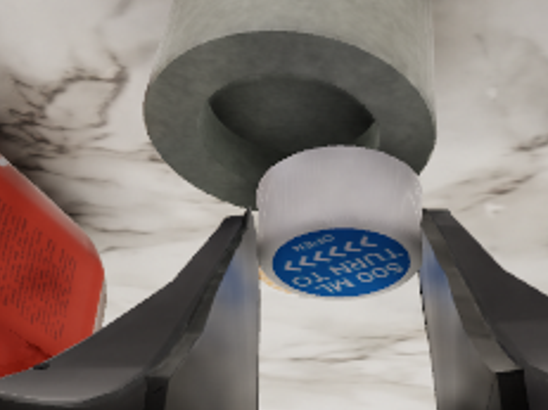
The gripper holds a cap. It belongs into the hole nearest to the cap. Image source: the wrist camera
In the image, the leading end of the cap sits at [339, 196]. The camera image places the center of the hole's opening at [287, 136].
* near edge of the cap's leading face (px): [346, 144]
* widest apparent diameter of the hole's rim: 183 px
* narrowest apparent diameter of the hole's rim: 114 px
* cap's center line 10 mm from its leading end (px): [340, 241]
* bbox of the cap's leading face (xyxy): [256, 144, 421, 240]
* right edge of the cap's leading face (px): [421, 198]
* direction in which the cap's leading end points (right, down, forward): [-0.03, -0.76, 0.65]
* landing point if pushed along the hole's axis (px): [340, 186]
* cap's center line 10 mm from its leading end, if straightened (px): [336, 241]
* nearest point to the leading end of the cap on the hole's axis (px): [286, 146]
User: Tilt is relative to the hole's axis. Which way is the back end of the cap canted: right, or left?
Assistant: It's canted right.
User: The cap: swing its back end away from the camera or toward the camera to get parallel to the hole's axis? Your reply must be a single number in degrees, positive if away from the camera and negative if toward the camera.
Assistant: 1
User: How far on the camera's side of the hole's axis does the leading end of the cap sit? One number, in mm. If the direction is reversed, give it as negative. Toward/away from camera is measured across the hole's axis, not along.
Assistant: -14
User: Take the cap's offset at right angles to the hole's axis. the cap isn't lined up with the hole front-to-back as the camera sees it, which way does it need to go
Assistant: forward, toward the camera
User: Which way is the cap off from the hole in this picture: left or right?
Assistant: right
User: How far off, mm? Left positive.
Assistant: -10 mm
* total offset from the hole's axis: 17 mm
